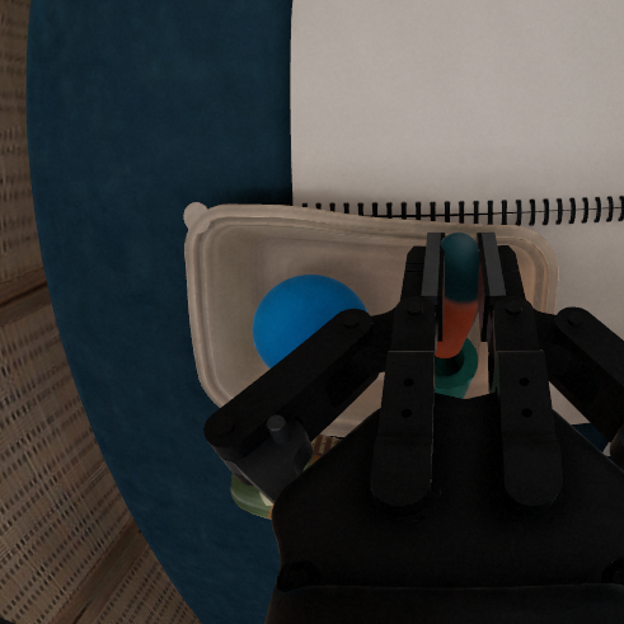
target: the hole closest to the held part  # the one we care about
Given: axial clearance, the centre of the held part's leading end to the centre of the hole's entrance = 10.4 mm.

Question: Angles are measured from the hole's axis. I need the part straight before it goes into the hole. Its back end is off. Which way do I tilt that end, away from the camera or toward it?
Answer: Toward the camera.
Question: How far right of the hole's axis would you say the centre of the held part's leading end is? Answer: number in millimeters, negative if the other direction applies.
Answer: -2.1
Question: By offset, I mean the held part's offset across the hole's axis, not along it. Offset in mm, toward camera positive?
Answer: -1.7 mm
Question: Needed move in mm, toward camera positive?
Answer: 1.7 mm
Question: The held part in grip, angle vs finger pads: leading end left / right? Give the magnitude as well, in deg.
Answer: 10° left
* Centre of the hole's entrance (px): [441, 356]
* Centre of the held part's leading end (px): [441, 341]
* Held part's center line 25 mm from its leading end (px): [452, 305]
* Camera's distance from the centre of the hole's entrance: 21.1 cm
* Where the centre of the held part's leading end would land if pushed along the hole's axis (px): [438, 352]
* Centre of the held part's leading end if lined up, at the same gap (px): [445, 345]
